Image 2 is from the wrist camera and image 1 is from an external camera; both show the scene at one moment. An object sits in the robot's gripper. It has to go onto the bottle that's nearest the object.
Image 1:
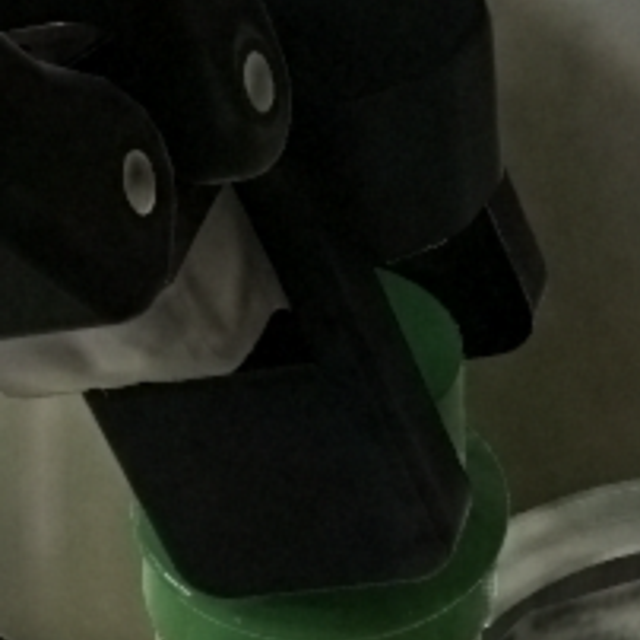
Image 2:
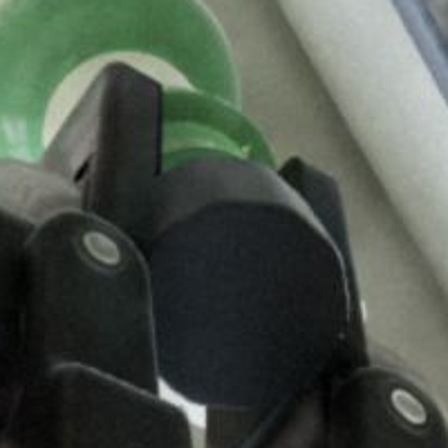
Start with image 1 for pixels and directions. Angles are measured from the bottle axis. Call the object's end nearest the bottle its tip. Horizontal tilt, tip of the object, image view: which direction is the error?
Right
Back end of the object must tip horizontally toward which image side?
Right
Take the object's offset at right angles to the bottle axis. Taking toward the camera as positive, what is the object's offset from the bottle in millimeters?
-1 mm
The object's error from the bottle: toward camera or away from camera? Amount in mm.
Away from camera, 1 mm.
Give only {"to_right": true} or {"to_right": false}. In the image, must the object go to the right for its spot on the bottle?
{"to_right": false}
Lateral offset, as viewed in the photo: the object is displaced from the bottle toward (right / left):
Right
